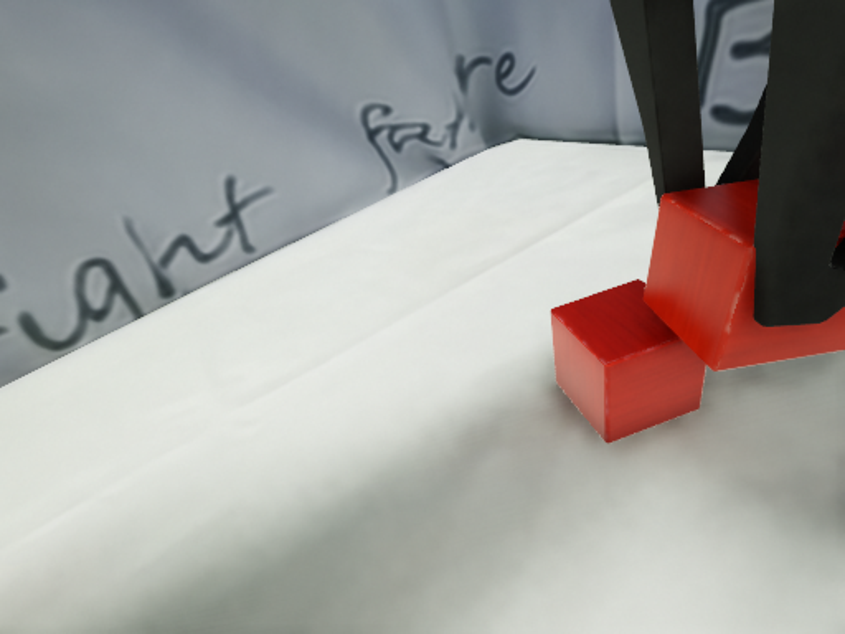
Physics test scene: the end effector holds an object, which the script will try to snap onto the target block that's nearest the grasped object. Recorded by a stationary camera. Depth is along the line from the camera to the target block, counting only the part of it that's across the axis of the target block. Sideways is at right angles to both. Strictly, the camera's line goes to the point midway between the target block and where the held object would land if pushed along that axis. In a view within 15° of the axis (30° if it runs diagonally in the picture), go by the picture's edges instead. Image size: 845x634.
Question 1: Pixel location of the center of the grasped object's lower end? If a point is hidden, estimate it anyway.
[734, 323]
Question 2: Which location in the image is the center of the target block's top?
[624, 315]
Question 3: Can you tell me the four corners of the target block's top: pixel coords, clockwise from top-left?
[548, 307], [639, 276], [715, 325], [606, 365]
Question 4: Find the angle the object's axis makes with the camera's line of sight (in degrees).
58°
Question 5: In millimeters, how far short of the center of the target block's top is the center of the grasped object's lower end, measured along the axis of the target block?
3.3 mm
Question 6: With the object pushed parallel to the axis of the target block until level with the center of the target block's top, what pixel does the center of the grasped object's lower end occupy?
[732, 334]
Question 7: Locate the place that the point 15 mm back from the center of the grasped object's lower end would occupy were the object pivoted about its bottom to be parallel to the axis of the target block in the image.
[743, 271]
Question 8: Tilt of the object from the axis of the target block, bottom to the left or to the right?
left
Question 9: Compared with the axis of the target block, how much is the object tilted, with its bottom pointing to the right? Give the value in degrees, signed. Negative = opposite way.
-5
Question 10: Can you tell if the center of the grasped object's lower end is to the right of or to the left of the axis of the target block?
right
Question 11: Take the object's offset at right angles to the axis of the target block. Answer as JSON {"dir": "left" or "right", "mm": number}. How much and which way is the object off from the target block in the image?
{"dir": "right", "mm": 25.8}
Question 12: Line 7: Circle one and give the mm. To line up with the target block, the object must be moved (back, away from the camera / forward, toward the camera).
Back, away from the camera, 4.4 mm
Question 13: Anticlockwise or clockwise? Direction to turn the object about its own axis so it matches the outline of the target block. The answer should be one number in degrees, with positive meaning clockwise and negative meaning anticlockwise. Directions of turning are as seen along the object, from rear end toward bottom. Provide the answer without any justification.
-9
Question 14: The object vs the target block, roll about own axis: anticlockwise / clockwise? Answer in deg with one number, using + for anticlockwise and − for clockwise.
-9
